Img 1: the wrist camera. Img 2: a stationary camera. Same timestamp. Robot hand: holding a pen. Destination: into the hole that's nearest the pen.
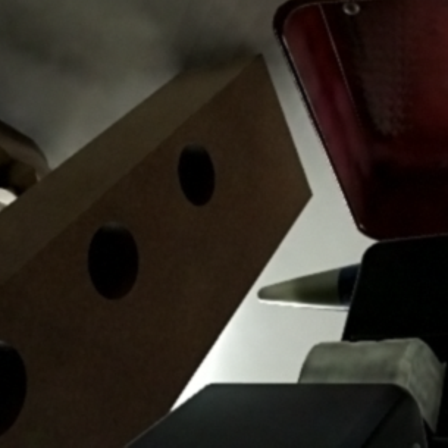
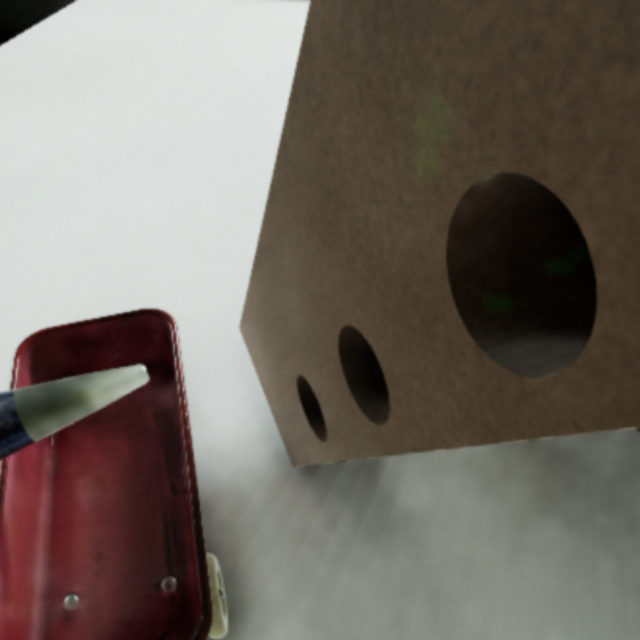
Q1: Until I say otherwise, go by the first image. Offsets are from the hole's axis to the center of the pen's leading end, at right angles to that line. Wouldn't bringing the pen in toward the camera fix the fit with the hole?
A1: Yes

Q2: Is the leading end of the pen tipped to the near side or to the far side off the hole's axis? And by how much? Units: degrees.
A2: 0°
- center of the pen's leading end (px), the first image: [260, 295]
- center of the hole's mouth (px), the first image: [114, 260]
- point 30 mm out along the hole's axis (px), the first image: [235, 248]
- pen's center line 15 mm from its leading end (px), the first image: [328, 290]
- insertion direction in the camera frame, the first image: [-0.88, 0.17, 0.44]
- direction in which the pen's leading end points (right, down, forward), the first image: [-0.88, 0.17, 0.44]
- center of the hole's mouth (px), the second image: [362, 376]
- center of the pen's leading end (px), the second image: [147, 372]
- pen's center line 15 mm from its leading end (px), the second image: [52, 406]
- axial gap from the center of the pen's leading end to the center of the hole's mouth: 0.0303 m
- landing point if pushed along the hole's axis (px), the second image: [330, 307]
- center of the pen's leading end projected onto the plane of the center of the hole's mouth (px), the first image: [139, 303]
